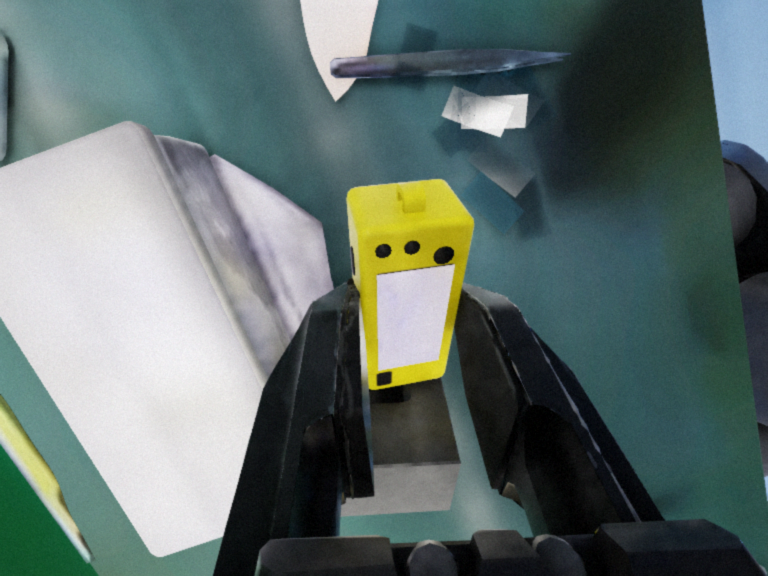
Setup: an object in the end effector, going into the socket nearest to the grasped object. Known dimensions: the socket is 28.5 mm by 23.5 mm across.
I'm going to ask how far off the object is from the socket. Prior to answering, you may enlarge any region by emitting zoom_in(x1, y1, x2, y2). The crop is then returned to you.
zoom_in(220, 90, 580, 450)
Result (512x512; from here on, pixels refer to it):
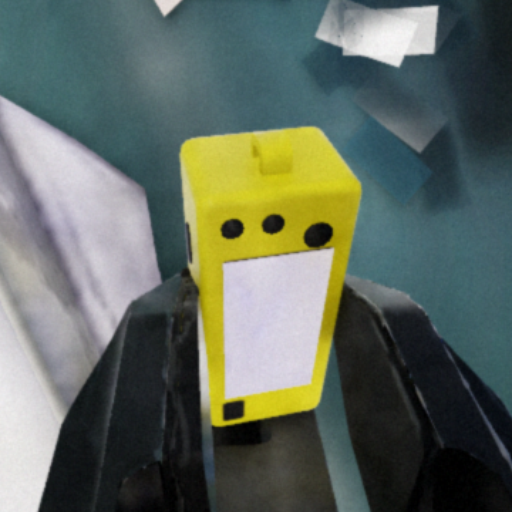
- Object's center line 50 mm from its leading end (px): [263, 212]
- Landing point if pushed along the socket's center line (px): [254, 408]
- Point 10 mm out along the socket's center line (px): [209, 378]
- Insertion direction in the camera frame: [0.00, 0.81, 0.59]
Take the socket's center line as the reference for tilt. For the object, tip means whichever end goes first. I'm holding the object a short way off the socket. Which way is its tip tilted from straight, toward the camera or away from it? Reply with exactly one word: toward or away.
away
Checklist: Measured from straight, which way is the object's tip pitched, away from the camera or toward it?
The tip is pitched 7° away from the camera.
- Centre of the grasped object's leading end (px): [255, 384]
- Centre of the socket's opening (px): [210, 406]
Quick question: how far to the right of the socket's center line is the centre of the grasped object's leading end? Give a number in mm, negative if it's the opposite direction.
+11.0
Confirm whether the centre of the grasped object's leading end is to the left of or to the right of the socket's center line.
Right
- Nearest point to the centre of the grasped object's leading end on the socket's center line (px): [209, 383]
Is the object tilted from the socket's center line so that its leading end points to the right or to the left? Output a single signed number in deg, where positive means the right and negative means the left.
0
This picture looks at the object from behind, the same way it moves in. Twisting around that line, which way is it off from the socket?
Counterclockwise.
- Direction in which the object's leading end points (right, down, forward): [0.00, 0.73, 0.68]
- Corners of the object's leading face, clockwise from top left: [196, 361], [293, 345], [319, 410], [210, 431]
